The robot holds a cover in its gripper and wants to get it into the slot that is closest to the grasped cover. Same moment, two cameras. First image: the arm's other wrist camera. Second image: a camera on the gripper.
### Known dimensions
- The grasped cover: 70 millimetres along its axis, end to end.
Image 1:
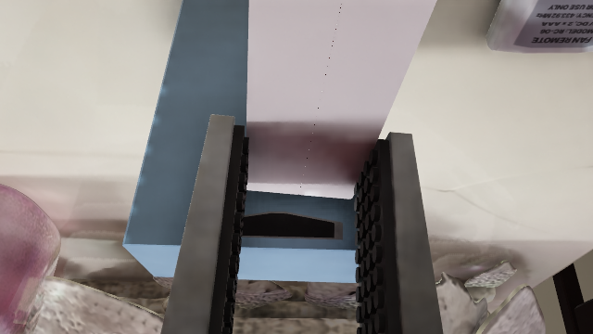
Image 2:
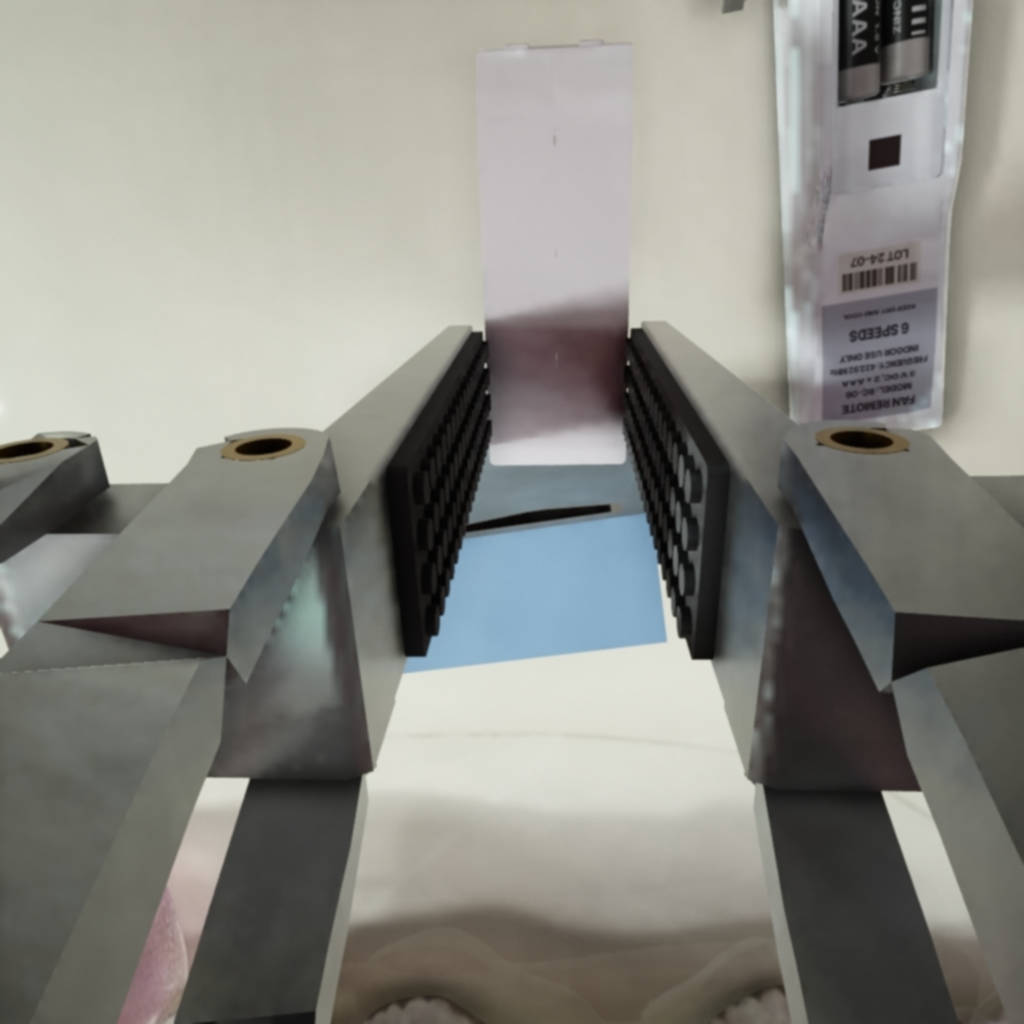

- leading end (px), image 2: (557, 463)
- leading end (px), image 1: (298, 191)
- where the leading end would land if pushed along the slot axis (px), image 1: (300, 205)
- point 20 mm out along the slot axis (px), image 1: (270, 186)
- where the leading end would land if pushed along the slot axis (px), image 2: (563, 502)
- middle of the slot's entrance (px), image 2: (535, 516)
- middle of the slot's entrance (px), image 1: (277, 224)
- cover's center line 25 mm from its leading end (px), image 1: (312, 124)
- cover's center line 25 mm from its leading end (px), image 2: (556, 327)
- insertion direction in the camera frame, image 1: [0.05, 0.50, 0.86]
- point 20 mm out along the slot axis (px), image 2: (517, 412)
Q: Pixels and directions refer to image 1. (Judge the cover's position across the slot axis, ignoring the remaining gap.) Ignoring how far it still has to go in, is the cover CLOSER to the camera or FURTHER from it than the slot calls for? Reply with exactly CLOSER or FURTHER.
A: FURTHER
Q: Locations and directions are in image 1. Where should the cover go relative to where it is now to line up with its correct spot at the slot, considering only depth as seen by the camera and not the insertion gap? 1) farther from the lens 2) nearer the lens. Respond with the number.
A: 2
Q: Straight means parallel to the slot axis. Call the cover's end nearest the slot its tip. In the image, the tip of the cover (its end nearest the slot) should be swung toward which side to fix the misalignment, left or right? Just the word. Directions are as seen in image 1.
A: right
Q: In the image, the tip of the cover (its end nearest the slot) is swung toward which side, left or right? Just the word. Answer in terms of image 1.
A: left
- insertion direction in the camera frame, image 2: [0.18, 0.92, 0.35]
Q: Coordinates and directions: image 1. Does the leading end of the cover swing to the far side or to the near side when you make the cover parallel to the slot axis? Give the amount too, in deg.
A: 3° to the far side
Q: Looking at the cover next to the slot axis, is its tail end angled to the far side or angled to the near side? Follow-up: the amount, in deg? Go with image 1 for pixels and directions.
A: 3° to the far side
